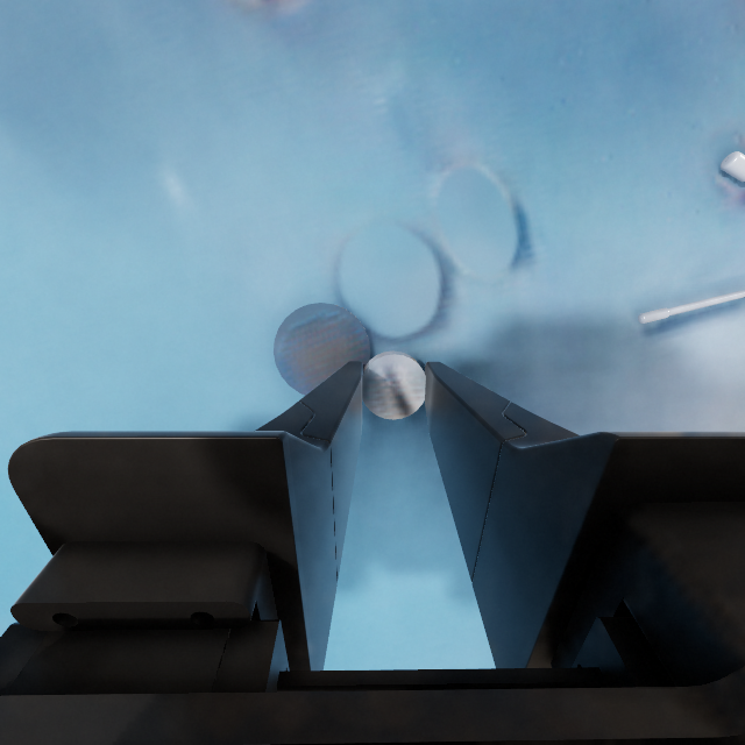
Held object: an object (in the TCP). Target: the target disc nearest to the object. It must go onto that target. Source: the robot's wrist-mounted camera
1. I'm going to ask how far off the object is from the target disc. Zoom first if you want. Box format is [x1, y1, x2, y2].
[210, 200, 570, 560]
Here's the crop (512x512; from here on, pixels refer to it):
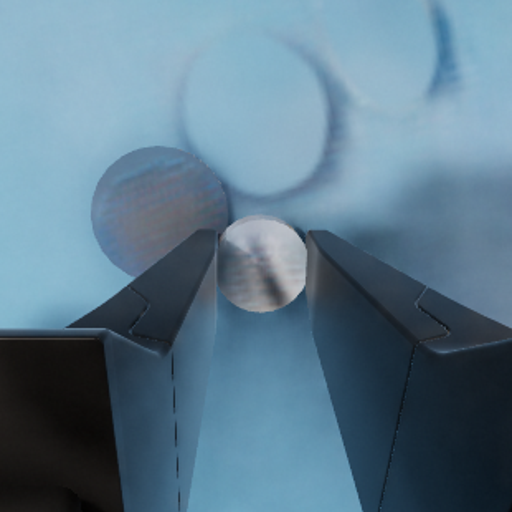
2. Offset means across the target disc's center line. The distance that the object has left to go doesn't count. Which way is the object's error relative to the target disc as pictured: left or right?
Right
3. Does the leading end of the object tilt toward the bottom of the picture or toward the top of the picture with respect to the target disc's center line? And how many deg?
2.8° up
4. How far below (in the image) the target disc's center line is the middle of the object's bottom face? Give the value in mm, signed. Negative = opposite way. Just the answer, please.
9.4
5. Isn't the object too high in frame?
No
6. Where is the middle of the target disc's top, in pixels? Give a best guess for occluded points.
(159, 215)
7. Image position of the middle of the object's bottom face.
(259, 259)
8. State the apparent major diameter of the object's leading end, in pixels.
91
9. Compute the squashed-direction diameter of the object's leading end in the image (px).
88
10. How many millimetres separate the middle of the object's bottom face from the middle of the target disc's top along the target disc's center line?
Hard to tell from nearly end-on: roughly 0 to 7 mm. A look from the side would settle it.
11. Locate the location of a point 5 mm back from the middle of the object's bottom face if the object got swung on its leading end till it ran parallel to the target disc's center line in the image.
(261, 264)
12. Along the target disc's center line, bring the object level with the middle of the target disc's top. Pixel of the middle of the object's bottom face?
(258, 257)
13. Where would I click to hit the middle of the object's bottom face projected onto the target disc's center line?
(159, 217)
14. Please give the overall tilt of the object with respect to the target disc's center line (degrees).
2.9
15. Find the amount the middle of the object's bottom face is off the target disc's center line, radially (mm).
23.6
